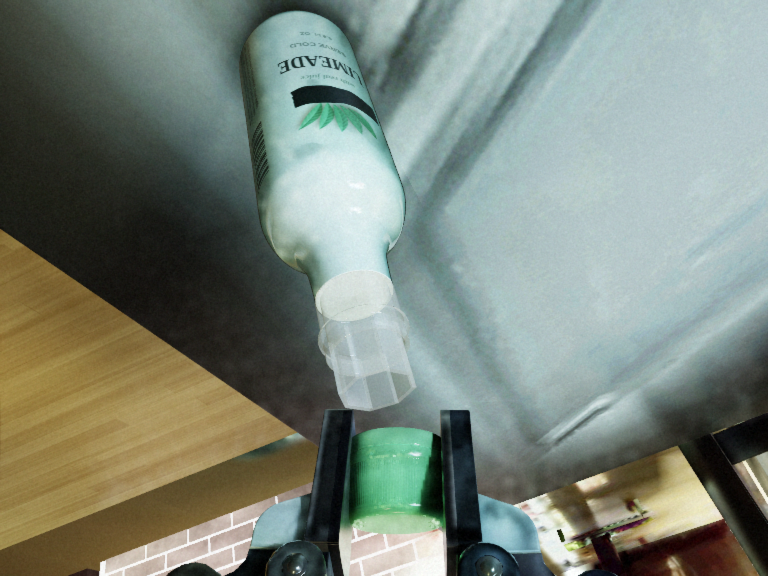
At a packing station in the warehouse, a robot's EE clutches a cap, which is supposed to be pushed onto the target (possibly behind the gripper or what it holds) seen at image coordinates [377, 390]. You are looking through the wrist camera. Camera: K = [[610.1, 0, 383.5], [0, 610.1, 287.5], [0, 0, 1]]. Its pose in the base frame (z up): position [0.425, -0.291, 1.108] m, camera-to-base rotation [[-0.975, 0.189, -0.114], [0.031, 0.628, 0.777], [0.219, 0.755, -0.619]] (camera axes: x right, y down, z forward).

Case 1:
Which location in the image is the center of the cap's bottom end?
(396, 444)
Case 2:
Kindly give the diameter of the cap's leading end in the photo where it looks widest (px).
98
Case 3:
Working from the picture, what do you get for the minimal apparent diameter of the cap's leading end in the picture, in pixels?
33
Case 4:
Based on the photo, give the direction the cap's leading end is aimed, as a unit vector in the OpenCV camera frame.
[0.00, -0.83, 0.55]
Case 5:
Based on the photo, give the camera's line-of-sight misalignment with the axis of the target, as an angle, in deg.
60.9
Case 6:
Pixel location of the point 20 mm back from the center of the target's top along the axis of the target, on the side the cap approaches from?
(395, 463)
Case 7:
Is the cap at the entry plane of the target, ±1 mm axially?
No
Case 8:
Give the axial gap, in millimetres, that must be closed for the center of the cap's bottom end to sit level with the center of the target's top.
11.3 mm
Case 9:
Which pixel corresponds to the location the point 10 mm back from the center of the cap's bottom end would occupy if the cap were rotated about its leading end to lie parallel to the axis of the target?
(405, 481)
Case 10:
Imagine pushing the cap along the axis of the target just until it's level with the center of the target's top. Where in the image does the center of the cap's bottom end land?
(386, 405)
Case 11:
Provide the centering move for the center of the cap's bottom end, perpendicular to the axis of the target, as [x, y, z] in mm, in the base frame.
[2.0, -9.1, 0.0]
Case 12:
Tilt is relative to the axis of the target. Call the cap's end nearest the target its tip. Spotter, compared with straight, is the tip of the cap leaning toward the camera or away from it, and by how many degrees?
Toward the camera, 4.5°
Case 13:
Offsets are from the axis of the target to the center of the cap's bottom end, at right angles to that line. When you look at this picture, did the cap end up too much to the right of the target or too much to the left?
right
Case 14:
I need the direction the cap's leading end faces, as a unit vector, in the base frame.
[-0.22, -0.10, -0.97]
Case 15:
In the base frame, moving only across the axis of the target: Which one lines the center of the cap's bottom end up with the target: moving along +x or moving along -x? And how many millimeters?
2.0 mm +x
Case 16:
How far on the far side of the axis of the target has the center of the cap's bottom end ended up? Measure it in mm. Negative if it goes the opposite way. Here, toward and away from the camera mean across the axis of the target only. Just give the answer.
9.2
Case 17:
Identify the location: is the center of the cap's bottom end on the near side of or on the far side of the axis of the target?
Far side
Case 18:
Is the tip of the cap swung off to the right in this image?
Yes.
